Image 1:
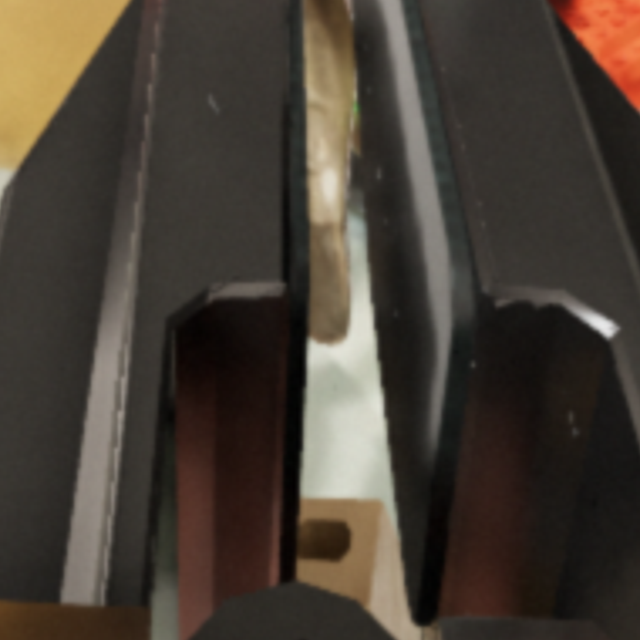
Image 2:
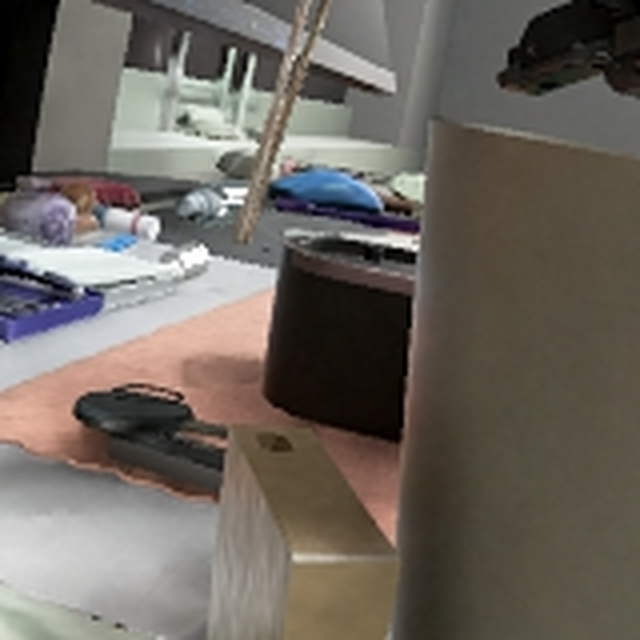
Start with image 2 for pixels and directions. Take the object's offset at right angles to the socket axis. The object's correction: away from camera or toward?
Toward the camera.

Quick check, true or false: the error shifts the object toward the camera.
False

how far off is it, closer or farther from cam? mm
farther, 5.3 mm

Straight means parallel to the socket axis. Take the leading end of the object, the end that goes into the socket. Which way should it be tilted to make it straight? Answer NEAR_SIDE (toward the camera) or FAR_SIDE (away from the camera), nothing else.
FAR_SIDE

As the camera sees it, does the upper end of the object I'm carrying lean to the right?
Yes

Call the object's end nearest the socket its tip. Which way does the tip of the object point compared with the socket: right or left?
Left

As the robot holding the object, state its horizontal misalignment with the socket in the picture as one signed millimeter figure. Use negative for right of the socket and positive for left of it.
+9.4 mm
